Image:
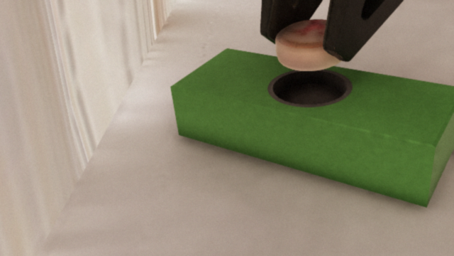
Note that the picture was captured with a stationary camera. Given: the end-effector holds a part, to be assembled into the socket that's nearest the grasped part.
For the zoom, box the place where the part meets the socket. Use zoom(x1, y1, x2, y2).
zoom(240, 0, 370, 130)
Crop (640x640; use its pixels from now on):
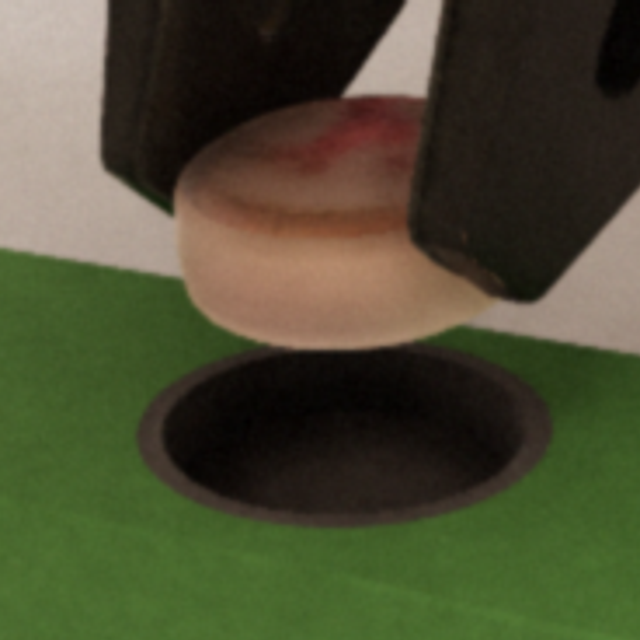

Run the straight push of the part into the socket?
No. Tilt the part's top 3° right and 2° farther from the camera, pivoting on its bottom. Move the part 1 mm left and 1 mm closer to the camera. Then guide it straight in.

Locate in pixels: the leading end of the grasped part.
(355, 278)

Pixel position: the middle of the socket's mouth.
(341, 425)

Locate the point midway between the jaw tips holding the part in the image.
(307, 233)

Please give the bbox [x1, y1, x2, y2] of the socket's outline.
[161, 347, 526, 514]

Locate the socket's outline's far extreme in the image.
(341, 347)

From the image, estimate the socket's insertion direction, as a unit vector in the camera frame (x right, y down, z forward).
[0.10, 0.85, 0.52]

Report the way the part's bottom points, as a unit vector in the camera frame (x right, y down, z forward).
[0.15, 0.82, 0.55]

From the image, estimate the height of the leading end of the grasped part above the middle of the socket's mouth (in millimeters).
12

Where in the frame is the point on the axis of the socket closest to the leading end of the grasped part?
(340, 286)

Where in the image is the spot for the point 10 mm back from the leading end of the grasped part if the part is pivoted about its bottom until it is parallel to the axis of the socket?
(354, 154)

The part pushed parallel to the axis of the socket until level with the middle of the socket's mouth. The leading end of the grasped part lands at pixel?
(356, 416)
